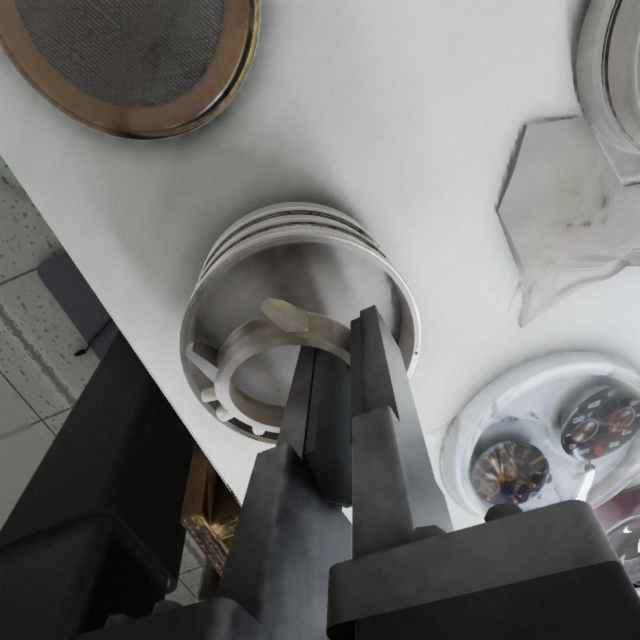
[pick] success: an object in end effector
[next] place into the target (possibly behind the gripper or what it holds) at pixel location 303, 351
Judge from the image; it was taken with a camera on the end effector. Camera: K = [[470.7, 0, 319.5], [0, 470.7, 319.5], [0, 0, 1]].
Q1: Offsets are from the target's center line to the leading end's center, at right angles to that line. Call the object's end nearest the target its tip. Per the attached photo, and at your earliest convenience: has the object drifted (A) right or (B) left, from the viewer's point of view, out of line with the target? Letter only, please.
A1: B
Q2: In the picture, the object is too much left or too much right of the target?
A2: Too much left
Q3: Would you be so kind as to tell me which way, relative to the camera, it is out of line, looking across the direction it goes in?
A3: Toward the camera
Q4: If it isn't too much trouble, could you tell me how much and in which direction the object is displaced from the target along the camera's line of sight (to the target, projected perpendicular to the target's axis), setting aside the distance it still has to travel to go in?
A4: 1.2 mm toward the camera
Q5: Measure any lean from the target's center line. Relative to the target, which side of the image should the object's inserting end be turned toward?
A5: Left
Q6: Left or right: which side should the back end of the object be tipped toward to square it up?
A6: Right
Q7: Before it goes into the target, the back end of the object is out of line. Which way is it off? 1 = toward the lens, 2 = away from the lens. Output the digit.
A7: 2
